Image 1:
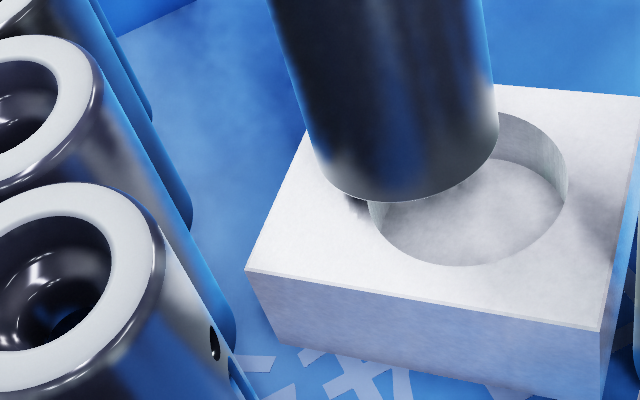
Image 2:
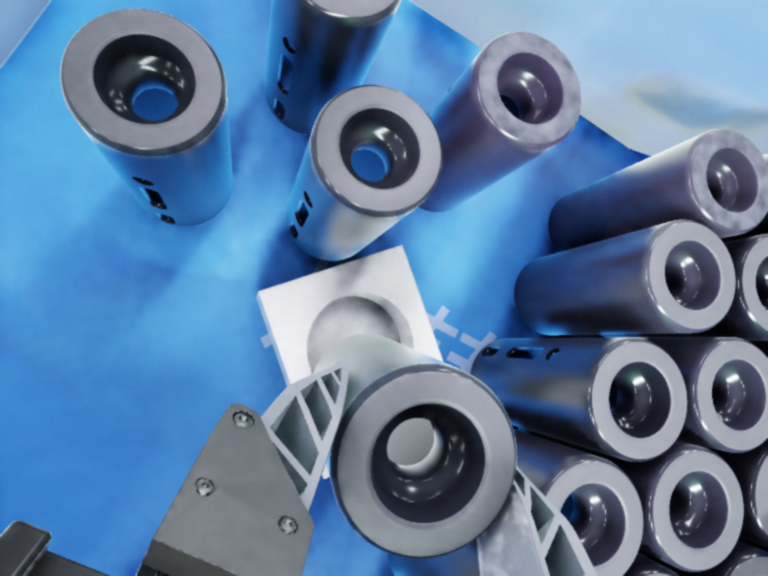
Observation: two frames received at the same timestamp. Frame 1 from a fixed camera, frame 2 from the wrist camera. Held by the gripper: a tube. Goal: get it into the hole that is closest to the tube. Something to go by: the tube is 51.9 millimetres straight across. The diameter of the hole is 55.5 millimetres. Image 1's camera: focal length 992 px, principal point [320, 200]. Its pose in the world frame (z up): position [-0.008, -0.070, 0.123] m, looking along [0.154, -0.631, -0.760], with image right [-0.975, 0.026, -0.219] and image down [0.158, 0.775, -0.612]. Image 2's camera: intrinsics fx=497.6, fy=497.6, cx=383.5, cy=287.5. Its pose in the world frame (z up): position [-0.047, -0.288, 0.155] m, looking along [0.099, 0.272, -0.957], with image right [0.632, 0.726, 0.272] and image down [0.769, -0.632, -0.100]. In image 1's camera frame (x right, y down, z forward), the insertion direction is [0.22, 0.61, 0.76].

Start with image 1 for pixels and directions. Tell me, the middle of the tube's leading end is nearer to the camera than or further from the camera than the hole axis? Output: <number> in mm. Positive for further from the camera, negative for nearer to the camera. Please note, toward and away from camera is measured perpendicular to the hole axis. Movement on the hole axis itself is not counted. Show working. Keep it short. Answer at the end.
Image 1: leading end at [406, 138], hole at [465, 183]
Image 2: leading end at [365, 386], hole at [361, 347]
Let g be the gap along the axis, d the offset away from image 1's camera, and s the offset to the right in image 1
s ≈ -13.5 mm
In image 1 it looks 15.3 mm out along the axis: 0.63 g + 0.77 d + 0.03 s = 15.3
In image 2 it looks 2.9 mm out along the axis: 0.23 g - 0.66 d - 0.72 s = 2.9
Solving: g = 8.6 mm, d = 13.3 mm
=> 13.3

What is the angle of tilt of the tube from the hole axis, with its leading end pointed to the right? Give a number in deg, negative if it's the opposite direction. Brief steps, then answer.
Leading end at [406, 138]
30 mm back along its center line: [386, 53]
If it were straight, that would be at [388, 62]
The difference has a component of 0.7 px to the left
At about 3.86 px/mm, that's 0.7 / 3.86 = 0.2 mm
Its rear end leans asin(0.2 / 30) = 0° that way
=> 0

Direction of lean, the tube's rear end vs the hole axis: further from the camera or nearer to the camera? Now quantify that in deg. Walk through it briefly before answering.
If it were straight, the tube would be seen about 42° from end-on
It's seen about 49° from end-on
Its rear end leans 49 - 42 = 7° further from the camera, so its leading end points nearer to the camera
=> Further, 7 degrees
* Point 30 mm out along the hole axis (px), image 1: [452, 110]
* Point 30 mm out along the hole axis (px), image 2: [377, 348]
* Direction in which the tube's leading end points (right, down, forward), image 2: [-0.19, 0.01, 0.98]
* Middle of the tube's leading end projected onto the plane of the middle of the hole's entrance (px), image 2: [361, 385]
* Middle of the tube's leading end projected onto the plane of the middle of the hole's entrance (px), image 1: [411, 157]

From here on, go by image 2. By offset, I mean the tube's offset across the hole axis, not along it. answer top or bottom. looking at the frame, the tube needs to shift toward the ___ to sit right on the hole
top

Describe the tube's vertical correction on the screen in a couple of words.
Move it up
